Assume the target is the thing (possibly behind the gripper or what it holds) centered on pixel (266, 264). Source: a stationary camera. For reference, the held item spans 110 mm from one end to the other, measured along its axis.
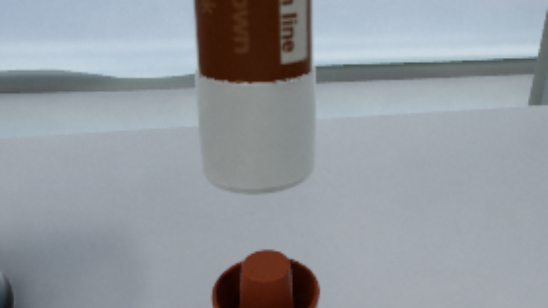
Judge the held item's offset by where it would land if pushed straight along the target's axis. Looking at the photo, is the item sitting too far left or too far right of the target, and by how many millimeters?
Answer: Too far left, 0.7 mm
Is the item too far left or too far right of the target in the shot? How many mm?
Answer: Left, 0.7 mm
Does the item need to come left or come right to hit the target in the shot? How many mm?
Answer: Right, 0.7 mm
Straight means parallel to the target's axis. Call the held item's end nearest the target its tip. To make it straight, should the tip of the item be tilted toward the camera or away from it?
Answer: The tip should be tilted 5° away from the camera.
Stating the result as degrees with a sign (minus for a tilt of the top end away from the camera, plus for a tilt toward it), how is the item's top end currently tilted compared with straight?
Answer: -5°
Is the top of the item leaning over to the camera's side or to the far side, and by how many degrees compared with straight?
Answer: To the far side, 5 degrees.
